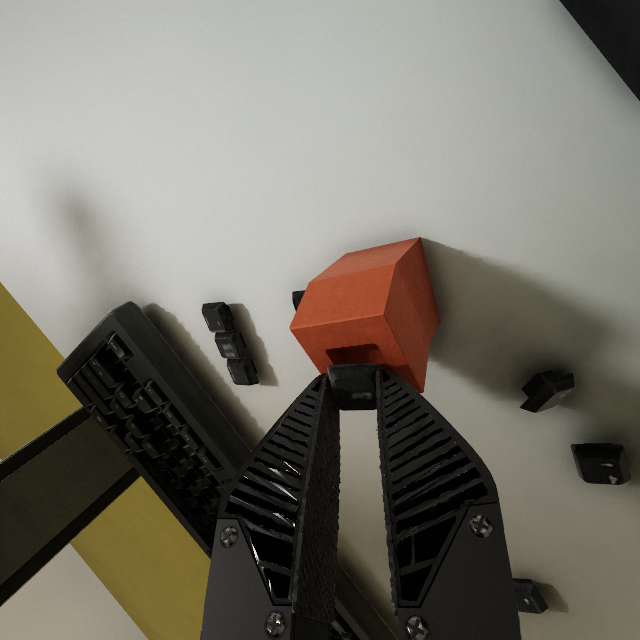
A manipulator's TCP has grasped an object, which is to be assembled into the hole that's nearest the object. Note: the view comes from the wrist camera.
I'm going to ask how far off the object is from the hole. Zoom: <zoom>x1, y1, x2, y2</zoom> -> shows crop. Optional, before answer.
<zoom>290, 280, 430, 420</zoom>
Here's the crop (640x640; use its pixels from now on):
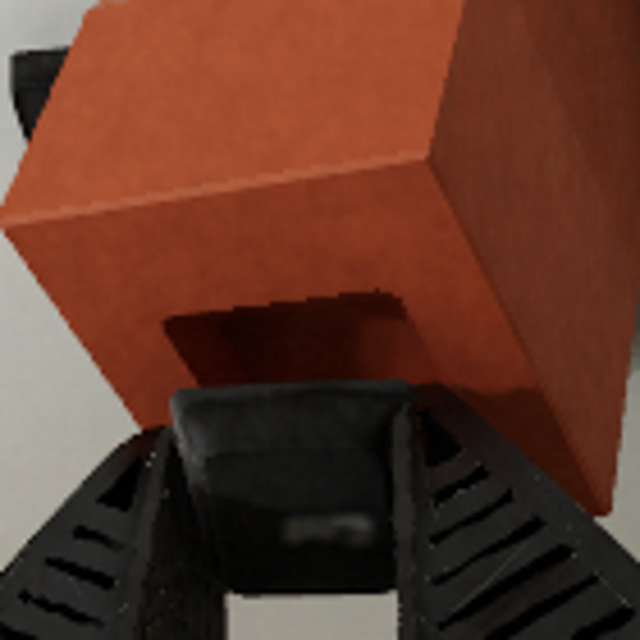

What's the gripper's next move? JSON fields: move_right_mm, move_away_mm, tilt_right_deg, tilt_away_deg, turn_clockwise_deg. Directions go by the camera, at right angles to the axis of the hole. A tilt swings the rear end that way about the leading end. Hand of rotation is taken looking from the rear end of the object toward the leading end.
{"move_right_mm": 0.0, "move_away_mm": -0.5, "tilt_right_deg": -5, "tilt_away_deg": 14, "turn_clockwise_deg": -14}

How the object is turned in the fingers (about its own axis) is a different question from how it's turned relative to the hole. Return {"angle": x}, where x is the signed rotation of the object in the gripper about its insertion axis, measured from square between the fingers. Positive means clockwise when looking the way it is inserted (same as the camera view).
{"angle": 9}

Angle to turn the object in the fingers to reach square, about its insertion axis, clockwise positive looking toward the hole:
-9°

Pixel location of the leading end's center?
[311, 433]

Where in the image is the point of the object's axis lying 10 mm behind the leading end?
[300, 522]

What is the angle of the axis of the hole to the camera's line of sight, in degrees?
53 degrees

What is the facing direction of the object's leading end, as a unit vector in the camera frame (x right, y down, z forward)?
[0.16, -0.53, 0.83]

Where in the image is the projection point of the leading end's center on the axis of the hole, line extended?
[312, 429]

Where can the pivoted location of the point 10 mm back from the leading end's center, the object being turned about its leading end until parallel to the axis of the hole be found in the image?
[283, 541]

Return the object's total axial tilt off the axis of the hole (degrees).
15 degrees
